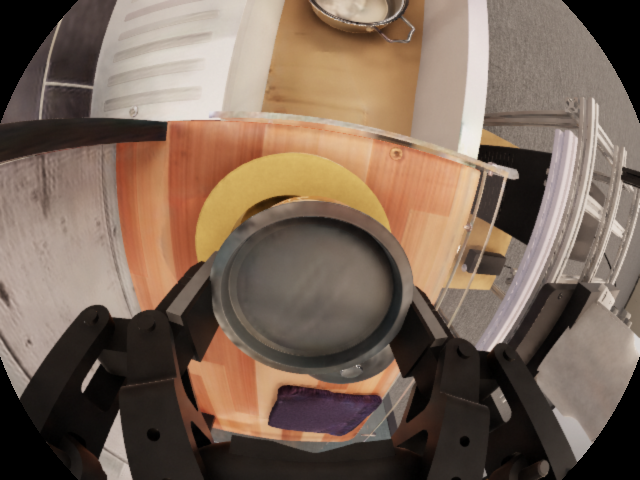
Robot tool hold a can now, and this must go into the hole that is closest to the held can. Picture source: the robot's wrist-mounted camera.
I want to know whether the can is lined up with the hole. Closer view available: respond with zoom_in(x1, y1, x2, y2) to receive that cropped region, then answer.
zoom_in(180, 40, 450, 310)
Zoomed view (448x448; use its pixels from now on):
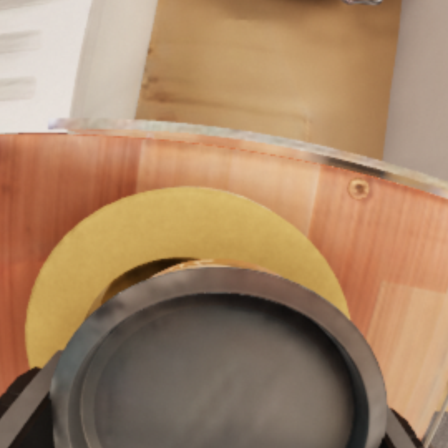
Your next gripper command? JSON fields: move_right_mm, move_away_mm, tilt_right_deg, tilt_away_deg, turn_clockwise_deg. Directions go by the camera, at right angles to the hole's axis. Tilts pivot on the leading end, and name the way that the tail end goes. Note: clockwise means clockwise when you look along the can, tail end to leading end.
{"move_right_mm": -9.5, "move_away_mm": 5.9, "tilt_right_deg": 0, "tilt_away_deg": 3, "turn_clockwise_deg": 0}
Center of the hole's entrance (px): [183, 366]
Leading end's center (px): [217, 376]
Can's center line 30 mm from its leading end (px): [217, 443]
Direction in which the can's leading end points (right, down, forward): [-0.04, -0.32, 0.95]
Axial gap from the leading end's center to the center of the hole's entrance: 15 mm
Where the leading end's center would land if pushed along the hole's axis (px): [217, 352]
